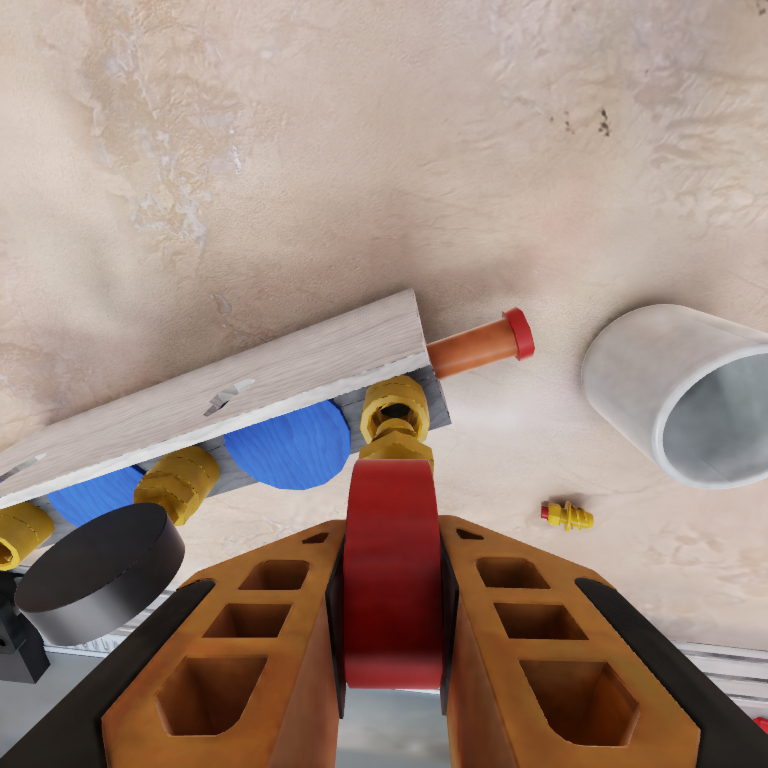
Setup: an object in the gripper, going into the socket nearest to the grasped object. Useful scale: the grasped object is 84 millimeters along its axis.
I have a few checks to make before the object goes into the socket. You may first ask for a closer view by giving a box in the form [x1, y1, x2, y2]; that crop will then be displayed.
[350, 350, 530, 530]
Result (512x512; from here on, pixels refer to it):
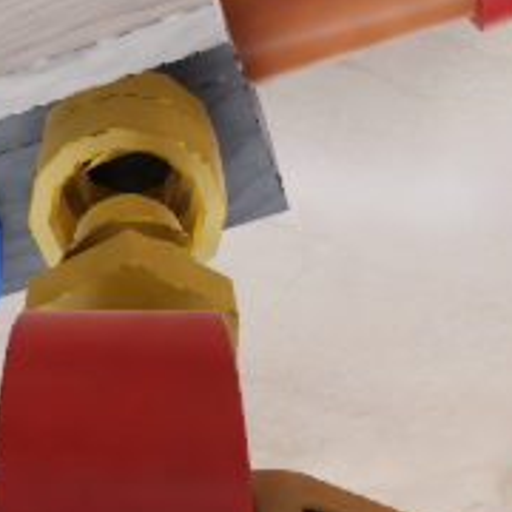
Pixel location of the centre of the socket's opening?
(127, 217)
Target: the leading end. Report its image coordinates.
(129, 235)
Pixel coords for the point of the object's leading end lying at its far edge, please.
(128, 279)
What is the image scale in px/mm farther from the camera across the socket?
5.8
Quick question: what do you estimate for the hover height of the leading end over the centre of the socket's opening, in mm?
10 mm
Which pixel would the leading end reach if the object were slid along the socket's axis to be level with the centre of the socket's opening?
(129, 200)
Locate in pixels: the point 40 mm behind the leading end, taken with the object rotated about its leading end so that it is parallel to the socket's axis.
(125, 441)
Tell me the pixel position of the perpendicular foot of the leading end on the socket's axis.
(126, 252)
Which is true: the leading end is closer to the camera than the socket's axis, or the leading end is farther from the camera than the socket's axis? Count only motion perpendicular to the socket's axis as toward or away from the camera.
Closer
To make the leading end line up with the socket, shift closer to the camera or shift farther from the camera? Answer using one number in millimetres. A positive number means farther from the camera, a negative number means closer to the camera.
3
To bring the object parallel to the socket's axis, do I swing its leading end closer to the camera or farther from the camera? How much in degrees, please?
Closer, 1.4°
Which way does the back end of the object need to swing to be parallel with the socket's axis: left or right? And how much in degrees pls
Left, 0.9°
